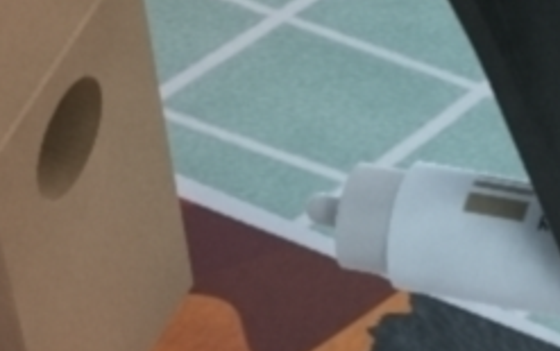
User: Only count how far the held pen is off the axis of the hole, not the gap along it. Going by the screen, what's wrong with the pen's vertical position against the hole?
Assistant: It's high
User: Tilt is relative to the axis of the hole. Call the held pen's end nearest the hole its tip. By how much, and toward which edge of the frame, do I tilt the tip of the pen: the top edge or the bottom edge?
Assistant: 9.1° toward the top edge
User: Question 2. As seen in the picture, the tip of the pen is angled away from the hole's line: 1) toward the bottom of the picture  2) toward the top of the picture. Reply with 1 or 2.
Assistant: 1
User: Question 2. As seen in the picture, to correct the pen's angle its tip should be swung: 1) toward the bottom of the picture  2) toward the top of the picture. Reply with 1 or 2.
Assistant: 2
